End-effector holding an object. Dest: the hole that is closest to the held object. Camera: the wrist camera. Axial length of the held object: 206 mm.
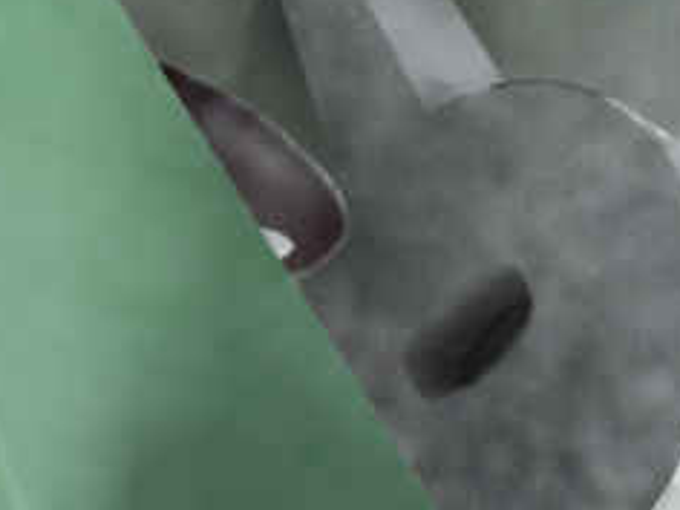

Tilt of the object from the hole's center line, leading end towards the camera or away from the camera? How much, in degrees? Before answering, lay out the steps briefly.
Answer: If it were straight, the object would be seen about 49° from end-on
It's seen about 54° from end-on
Its back end leans 54 - 49 = 5° away from the camera, so its leading end points towards the camera
Answer: 5° towards
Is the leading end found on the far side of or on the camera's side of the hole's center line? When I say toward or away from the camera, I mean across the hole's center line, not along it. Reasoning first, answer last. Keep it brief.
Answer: Leading end at (328, 242), hole at (466, 331)
Gap along the axis ≈ 19.8 mm
Pushed straight in, it lands at (451, 286)
Its miss has a component of 27.9 px away from the camera
Scale that way ≈ 6.61 px/mm
Offset = 27.9 / 6.61 = 4.2 mm
Answer: far side
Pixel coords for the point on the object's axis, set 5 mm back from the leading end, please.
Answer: (291, 227)
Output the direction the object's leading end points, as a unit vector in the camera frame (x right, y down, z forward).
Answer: [0.74, 0.32, 0.59]
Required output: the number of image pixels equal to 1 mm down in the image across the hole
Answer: 8.9
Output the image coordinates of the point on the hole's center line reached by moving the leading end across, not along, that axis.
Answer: (341, 291)
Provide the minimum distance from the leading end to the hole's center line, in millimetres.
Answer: 6.0
